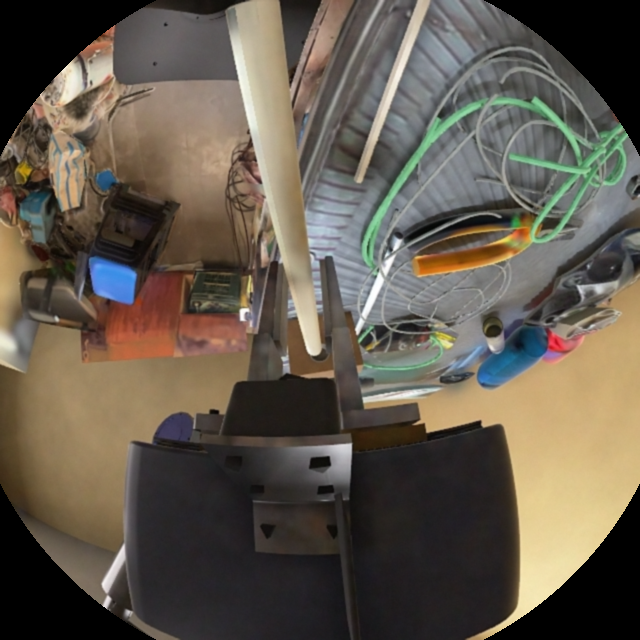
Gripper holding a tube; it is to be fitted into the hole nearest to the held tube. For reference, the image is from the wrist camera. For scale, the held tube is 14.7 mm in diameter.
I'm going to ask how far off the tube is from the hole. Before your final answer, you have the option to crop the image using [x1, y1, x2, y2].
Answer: [260, 280, 360, 380]
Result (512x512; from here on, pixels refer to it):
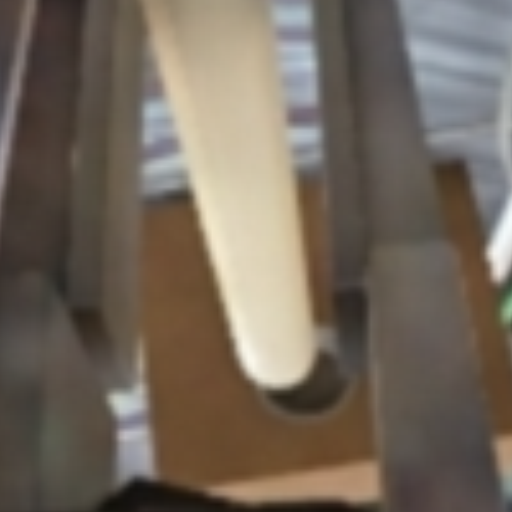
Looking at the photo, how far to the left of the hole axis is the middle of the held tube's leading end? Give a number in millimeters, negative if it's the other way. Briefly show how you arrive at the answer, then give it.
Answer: Leading end at [278, 353], hole at [305, 371]
Gap along the axis ≈ 24.8 mm
Pushed straight in, it lands at [286, 392]
Its miss has a component of 22.9 px left
Scale that way ≈ 4.61 px/mm
Offset = 22.9 / 4.61 = 5.0 mm
Answer: 5.0
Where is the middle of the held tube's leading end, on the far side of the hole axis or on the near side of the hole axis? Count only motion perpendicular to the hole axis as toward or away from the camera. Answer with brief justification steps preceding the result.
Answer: Leading end at [278, 353], hole at [305, 371]
Gap along the axis ≈ 24.8 mm
Pushed straight in, it lands at [286, 392]
Its miss has a component of 18.1 px to the near side
Scale that way ≈ 4.34 px/mm
Offset = 18.1 / 4.34 = 4.2 mm
Answer: Near side
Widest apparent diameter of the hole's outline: 95 px
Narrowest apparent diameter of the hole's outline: 88 px
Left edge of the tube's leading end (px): [240, 359]
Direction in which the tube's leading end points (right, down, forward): [0.05, 0.45, 0.89]
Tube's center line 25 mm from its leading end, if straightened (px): [268, 305]
